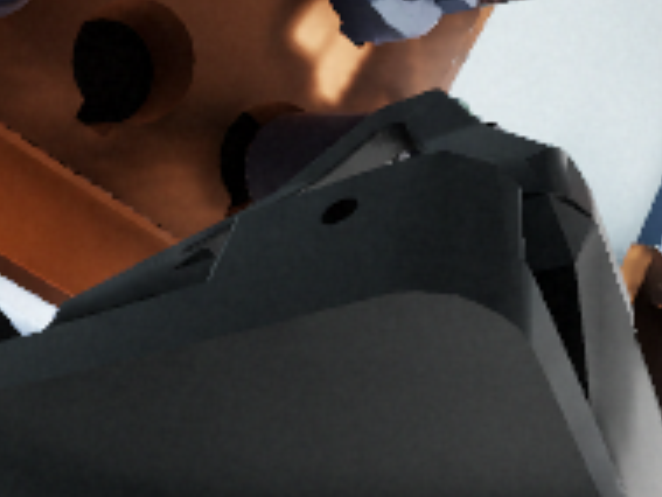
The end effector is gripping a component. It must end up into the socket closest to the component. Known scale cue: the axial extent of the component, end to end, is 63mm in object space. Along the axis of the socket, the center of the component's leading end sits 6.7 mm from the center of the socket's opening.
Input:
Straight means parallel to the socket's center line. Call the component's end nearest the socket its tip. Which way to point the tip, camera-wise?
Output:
Away from the camera.
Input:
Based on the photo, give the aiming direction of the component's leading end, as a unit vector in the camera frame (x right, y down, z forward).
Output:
[-0.59, -0.11, 0.80]
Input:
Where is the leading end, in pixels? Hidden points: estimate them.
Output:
(294, 171)
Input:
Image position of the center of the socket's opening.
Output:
(272, 169)
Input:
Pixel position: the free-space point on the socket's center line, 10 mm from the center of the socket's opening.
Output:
(290, 170)
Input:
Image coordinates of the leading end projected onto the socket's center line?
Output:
(284, 170)
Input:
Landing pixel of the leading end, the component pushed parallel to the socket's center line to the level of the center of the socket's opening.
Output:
(282, 170)
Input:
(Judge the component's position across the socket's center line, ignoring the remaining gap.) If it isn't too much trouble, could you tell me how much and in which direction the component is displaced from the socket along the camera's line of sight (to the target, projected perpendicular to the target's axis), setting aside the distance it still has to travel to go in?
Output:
2.8 mm away from the camera
